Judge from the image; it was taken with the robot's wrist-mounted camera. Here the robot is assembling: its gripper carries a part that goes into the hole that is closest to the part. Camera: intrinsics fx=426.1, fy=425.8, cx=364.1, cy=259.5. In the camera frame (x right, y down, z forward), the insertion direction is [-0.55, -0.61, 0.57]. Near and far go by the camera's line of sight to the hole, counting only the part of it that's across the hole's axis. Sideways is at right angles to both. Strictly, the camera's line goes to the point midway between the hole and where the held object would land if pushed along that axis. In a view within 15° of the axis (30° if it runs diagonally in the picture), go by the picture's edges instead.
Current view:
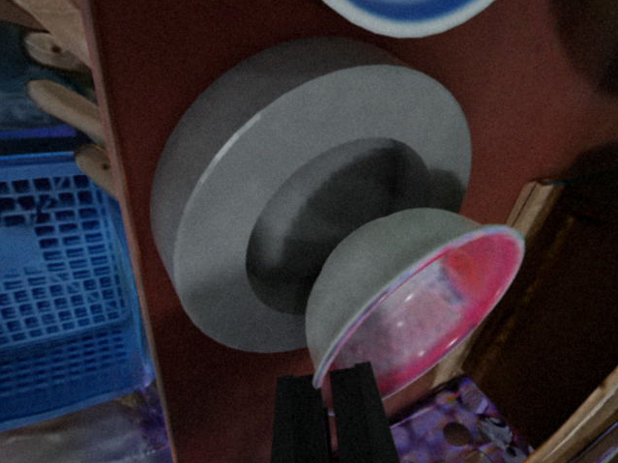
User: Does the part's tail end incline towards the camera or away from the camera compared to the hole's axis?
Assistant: away

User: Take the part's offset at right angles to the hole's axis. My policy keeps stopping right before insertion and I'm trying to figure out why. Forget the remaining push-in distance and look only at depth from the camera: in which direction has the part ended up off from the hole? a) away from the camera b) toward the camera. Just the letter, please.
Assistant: a

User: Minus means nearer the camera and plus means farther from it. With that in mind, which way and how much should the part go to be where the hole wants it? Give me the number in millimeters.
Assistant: -14.7 mm
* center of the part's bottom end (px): (366, 260)
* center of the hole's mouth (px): (347, 236)
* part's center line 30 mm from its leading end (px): (417, 318)
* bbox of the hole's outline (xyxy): [246, 137, 430, 315]
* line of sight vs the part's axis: 60 deg
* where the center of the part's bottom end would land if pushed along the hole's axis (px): (362, 256)
